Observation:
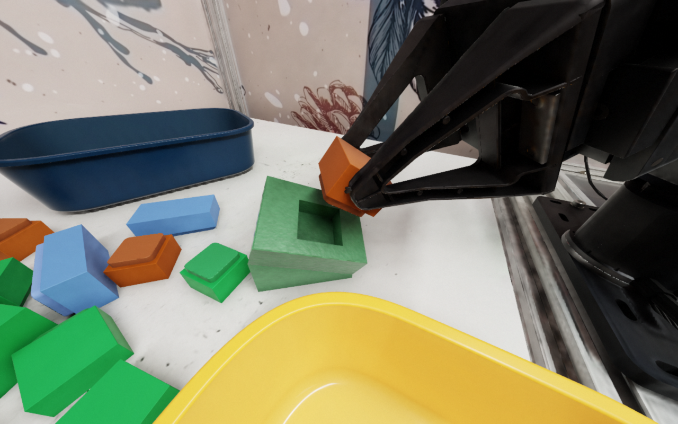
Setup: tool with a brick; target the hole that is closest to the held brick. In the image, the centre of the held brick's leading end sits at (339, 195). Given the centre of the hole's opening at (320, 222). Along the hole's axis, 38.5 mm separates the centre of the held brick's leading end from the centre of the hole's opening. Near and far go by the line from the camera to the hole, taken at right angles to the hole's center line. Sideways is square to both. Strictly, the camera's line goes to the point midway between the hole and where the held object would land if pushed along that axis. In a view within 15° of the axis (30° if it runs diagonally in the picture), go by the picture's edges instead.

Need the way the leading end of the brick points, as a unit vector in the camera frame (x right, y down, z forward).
[-0.57, 0.68, 0.46]
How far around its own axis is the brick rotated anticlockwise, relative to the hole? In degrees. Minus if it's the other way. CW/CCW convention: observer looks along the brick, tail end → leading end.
0
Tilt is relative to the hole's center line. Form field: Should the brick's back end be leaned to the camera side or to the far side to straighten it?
The back end should be leaned 17° to the camera side.
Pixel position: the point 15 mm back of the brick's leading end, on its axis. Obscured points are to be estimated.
(355, 176)
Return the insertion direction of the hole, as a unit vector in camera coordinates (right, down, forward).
[-0.43, 0.56, 0.71]
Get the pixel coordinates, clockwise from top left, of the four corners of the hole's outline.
(299, 199), (339, 209), (342, 246), (296, 238)
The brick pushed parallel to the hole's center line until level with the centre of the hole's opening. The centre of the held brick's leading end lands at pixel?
(316, 229)
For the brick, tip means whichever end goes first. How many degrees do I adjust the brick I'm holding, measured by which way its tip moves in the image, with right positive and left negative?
4°
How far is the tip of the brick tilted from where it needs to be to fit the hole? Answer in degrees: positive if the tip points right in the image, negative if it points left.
-4°
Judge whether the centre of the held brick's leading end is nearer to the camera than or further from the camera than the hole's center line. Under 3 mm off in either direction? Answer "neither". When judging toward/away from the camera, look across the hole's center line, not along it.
Nearer
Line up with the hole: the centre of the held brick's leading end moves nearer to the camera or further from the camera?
Further
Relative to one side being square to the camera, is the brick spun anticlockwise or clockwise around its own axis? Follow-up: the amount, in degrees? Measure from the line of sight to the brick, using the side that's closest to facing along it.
32° anticlockwise
